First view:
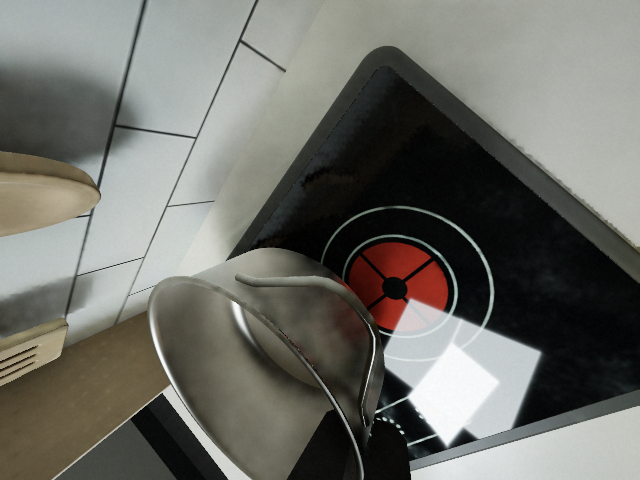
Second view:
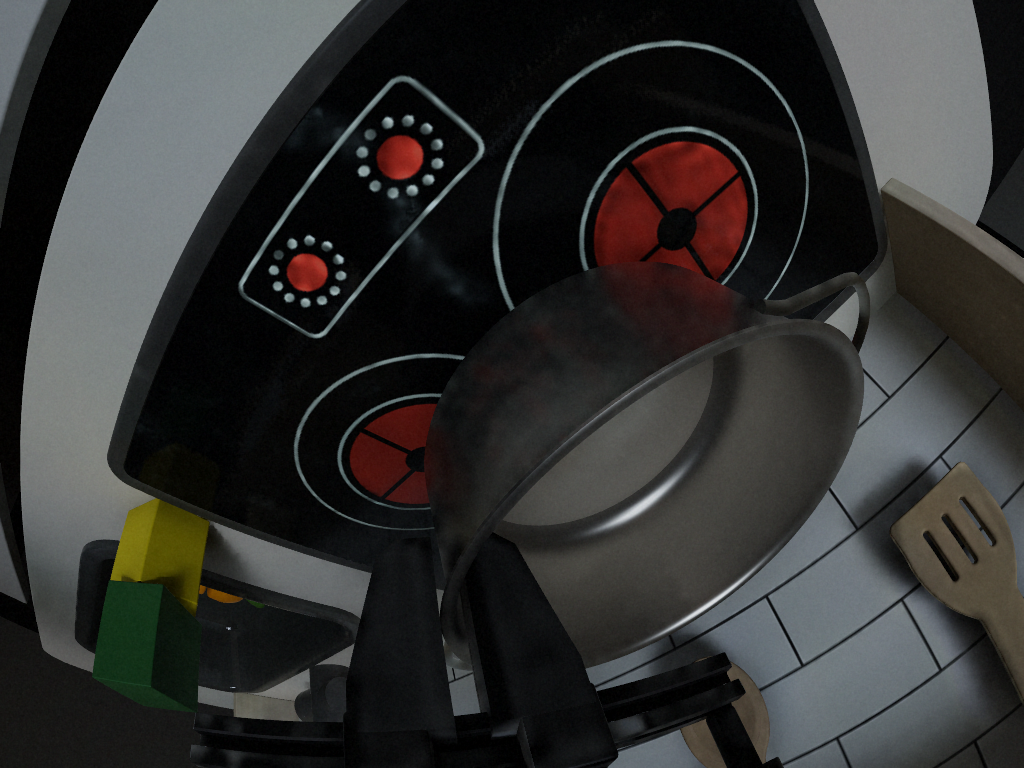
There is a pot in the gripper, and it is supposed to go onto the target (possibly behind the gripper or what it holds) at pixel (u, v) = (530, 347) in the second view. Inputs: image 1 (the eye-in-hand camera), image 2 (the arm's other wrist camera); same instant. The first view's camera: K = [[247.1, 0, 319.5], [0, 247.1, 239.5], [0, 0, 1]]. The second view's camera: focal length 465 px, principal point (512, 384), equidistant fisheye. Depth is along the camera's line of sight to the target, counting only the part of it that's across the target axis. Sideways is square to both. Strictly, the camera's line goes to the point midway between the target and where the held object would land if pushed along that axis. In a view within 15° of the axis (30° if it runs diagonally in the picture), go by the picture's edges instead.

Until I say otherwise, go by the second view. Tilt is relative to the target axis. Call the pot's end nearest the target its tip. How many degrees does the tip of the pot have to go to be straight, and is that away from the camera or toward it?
3°, toward the camera
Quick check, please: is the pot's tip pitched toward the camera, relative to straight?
No
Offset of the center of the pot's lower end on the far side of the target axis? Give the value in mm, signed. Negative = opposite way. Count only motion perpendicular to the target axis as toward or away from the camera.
24
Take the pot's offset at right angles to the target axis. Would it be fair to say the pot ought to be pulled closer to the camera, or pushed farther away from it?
pulled
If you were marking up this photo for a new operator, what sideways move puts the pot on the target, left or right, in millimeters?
Left, 8 mm
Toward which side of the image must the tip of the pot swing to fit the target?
Right
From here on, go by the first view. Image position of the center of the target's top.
(337, 341)
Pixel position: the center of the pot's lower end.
(298, 327)
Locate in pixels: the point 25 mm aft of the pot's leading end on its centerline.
(272, 356)
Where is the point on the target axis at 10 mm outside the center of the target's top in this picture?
(331, 351)
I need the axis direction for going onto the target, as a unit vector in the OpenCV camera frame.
[0.41, -0.24, 0.88]
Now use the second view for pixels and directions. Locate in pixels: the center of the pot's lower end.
(596, 423)
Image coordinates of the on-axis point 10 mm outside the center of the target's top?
(539, 367)
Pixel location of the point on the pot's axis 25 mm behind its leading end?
(637, 477)
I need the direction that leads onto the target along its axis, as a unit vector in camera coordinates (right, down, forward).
[-0.24, -0.64, 0.73]
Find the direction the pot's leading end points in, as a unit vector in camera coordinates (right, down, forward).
[-0.33, -0.54, 0.78]
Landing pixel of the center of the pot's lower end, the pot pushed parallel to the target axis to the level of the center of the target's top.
(576, 386)
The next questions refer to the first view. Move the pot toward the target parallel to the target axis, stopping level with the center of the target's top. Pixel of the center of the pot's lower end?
(311, 312)
